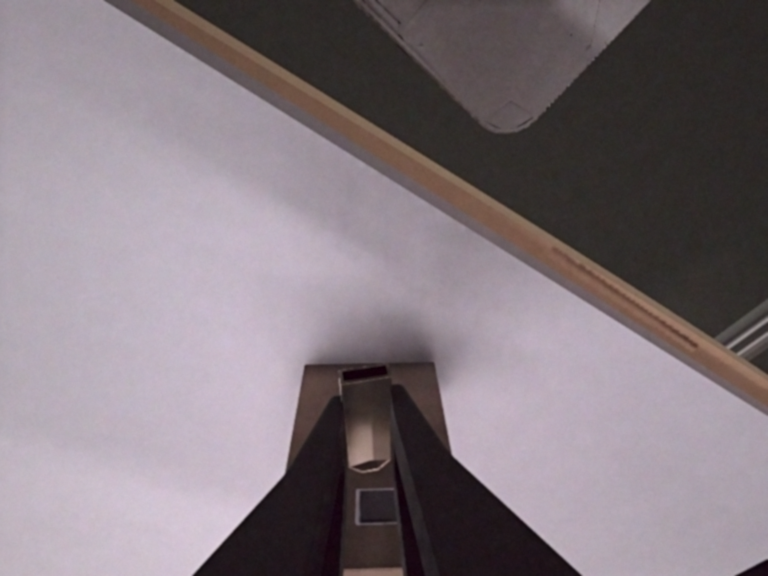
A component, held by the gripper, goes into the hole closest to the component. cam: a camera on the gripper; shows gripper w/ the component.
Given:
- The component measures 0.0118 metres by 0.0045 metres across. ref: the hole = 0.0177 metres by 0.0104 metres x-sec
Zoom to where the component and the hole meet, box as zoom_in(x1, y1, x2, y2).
zoom_in(220, 326, 470, 576)
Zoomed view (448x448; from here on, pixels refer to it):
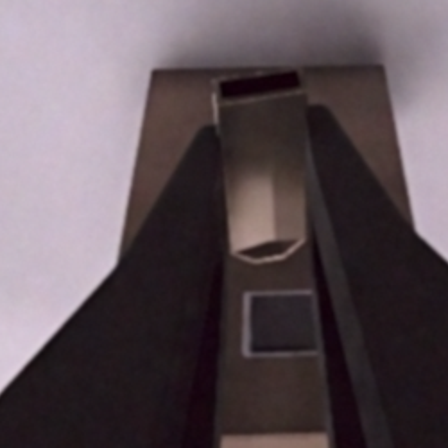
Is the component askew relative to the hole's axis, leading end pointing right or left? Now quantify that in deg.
Right, 1°
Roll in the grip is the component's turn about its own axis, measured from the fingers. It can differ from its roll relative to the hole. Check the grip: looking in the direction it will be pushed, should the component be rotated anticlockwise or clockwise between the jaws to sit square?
It should be rotated clockwise between the jaws.
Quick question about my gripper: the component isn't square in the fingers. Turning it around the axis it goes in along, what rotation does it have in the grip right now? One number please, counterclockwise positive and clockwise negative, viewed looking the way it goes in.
8°
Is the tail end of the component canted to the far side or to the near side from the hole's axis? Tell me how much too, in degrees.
Near side, 5°
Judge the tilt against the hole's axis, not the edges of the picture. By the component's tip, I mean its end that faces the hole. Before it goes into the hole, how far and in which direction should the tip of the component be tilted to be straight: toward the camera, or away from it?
5° toward the camera
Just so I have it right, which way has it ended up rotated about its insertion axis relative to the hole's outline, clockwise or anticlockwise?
Anticlockwise
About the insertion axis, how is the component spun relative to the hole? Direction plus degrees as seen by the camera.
CCW 9°
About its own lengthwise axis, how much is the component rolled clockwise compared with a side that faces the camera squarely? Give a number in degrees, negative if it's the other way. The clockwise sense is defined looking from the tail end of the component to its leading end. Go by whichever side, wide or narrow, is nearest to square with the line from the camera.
-7
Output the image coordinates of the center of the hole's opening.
[301, 321]
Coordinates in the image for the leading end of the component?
[267, 248]
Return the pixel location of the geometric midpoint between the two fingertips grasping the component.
[264, 146]
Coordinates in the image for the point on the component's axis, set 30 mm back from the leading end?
[261, 122]
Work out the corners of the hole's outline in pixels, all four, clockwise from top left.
[249, 295], [350, 292], [356, 350], [248, 353]
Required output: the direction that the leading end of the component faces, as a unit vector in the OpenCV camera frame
[0.01, 0.80, 0.60]
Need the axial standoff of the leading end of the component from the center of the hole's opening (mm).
19.6 mm
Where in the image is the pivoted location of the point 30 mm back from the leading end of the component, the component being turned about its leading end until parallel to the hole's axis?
[263, 107]
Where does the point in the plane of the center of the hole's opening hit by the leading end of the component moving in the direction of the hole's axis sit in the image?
[269, 322]
